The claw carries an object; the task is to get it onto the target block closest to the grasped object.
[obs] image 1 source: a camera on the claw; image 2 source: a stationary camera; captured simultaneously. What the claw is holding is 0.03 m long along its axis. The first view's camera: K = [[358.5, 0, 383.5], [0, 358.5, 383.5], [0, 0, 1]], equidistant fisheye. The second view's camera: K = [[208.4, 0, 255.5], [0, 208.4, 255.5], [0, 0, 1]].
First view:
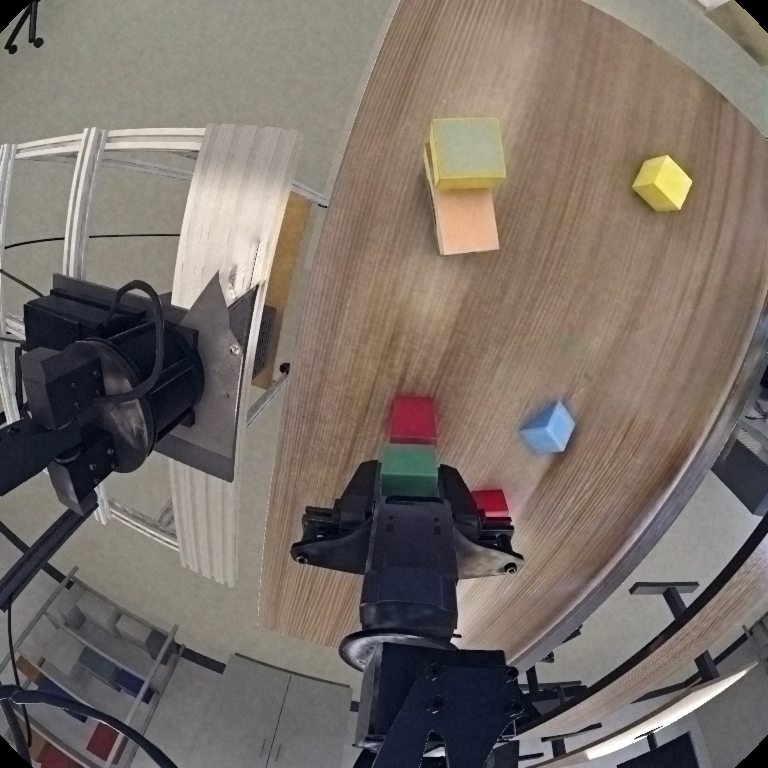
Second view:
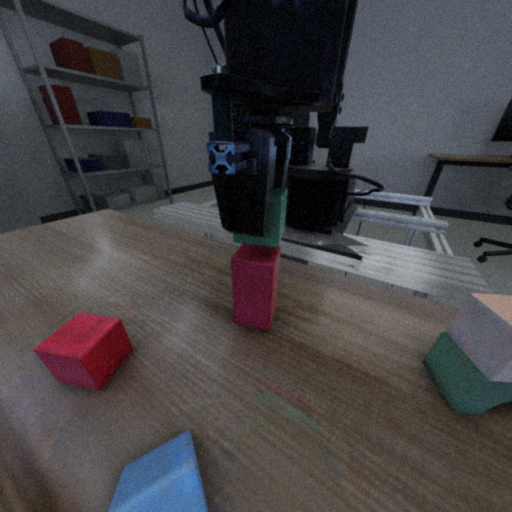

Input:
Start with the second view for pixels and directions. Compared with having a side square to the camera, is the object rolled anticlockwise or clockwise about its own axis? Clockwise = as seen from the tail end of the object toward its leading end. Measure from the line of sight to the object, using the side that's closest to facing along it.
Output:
Clockwise
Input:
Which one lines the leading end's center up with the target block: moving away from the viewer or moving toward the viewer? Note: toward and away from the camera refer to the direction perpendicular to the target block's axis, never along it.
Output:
Toward
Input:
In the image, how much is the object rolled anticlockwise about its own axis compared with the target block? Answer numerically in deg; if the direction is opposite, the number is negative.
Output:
1
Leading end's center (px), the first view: (408, 464)
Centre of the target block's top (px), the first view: (412, 456)
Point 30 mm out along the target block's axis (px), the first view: (411, 486)
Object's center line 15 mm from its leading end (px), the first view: (408, 479)
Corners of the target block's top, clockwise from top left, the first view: (389, 435), (437, 437), (433, 476), (388, 474)
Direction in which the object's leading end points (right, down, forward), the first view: [0.07, -0.37, 0.92]
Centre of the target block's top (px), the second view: (257, 251)
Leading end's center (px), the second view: (260, 236)
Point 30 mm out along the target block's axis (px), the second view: (257, 209)
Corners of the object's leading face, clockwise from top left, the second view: (246, 226), (284, 230), (278, 248), (232, 242)
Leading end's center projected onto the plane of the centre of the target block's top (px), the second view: (260, 250)
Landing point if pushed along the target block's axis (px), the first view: (409, 454)
